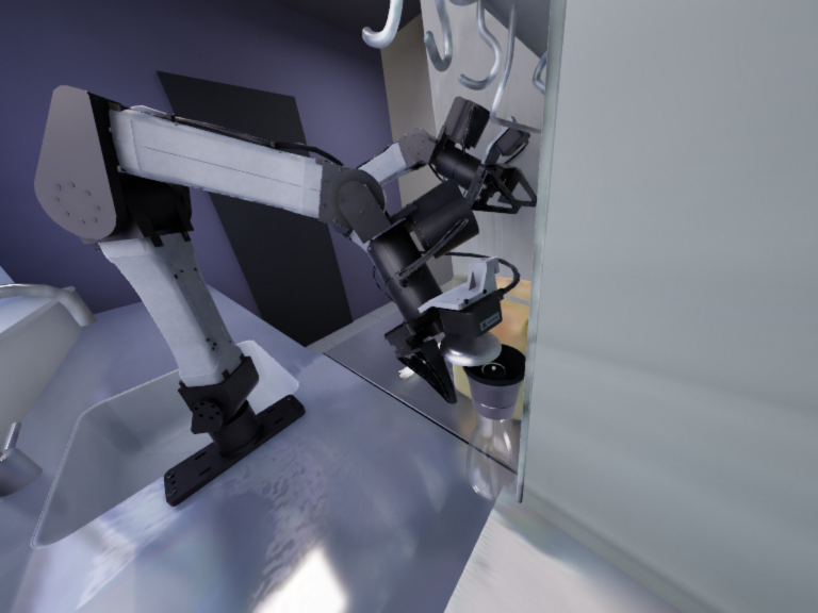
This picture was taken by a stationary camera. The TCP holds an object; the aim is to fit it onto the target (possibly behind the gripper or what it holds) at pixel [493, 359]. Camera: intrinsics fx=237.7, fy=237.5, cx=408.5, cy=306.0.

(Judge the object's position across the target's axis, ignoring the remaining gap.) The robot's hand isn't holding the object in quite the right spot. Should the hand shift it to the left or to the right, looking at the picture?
It should shift it to the right.
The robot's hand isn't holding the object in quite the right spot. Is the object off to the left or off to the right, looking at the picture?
It's off to the left.
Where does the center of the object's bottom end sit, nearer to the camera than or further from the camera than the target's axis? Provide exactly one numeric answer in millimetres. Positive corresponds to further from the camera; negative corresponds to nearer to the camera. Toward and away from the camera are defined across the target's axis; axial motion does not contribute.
16
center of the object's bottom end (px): (469, 346)
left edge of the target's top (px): (461, 358)
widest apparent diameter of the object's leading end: 62 px
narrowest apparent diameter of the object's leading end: 35 px
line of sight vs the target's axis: 53°
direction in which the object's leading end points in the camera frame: [0.16, 0.90, 0.41]
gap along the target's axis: 4 mm
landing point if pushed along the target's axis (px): (469, 349)
